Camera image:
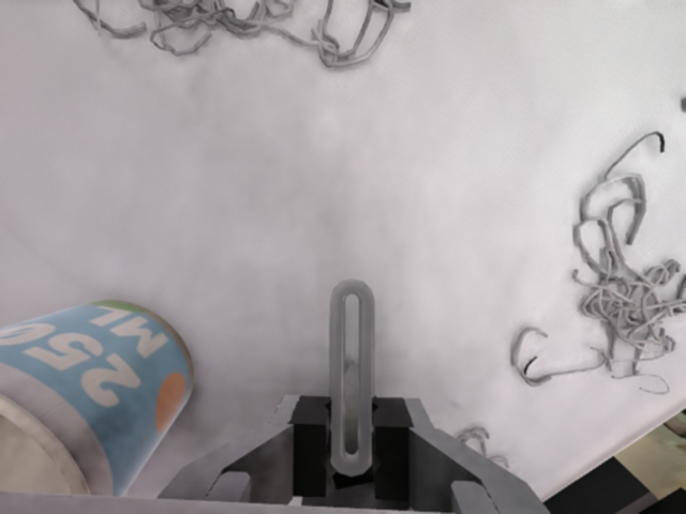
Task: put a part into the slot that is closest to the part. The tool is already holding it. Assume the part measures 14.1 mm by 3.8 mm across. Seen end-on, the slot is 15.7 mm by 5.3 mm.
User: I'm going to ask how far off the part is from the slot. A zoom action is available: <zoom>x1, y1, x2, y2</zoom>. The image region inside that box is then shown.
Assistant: <zoom>200, 280, 420, 500</zoom>
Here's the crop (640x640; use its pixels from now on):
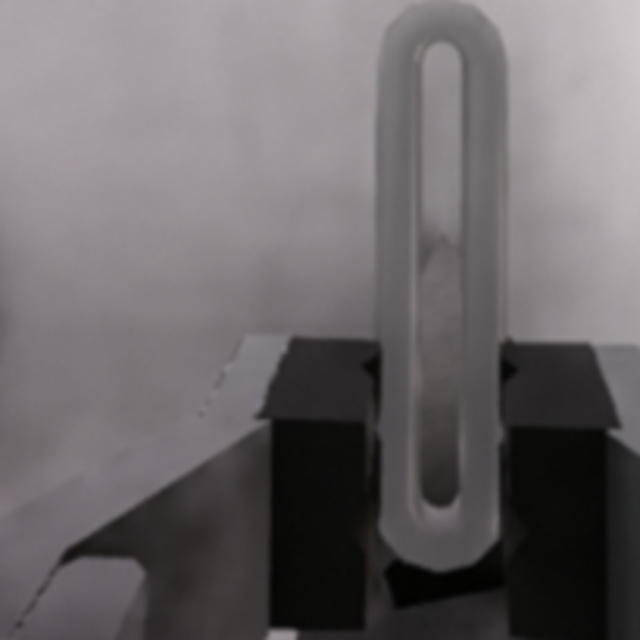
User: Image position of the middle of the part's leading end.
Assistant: (439, 564)
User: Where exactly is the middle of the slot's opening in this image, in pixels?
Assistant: (451, 572)
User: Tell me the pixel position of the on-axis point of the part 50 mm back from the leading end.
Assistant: (441, 88)
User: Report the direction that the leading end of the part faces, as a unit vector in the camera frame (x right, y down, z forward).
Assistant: [-0.01, 1.00, -0.05]
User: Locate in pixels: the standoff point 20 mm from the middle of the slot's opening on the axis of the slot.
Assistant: (399, 421)
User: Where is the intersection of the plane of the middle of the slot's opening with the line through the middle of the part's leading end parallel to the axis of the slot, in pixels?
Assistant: (447, 587)
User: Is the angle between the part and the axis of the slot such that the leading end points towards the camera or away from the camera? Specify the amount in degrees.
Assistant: towards, 9°
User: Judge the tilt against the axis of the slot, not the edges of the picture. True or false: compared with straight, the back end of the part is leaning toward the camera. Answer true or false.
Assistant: false
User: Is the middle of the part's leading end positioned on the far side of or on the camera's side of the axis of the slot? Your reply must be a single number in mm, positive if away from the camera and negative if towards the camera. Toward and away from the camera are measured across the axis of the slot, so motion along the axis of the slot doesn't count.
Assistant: -1.3
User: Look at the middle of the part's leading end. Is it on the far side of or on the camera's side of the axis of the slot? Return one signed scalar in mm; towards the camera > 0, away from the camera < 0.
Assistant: 1.3
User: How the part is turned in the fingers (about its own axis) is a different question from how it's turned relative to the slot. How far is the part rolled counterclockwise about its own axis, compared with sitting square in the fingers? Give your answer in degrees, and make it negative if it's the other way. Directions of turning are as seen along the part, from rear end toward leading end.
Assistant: 1
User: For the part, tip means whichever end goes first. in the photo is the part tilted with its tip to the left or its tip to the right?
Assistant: left
